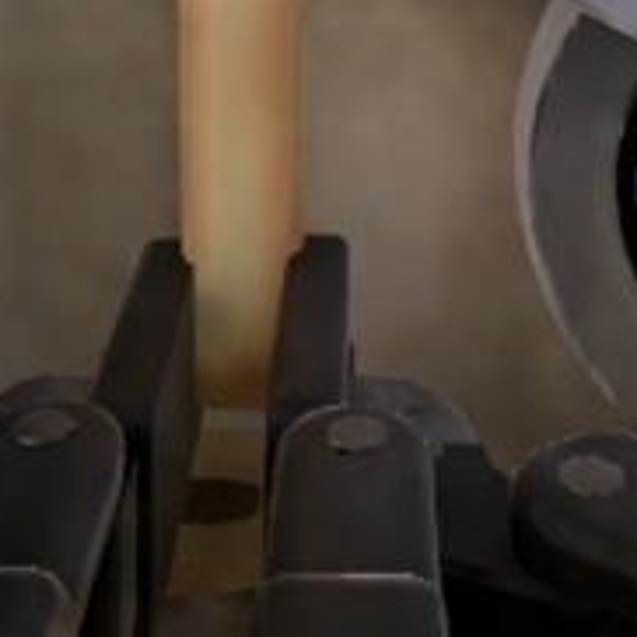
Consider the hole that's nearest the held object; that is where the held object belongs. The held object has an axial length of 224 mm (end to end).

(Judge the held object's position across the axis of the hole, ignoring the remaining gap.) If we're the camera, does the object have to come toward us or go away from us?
toward us
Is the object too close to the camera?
No.
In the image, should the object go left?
Yes
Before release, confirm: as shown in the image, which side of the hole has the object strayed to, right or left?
Right
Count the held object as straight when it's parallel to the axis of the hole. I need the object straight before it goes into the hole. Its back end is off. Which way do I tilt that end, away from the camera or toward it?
Away from the camera.
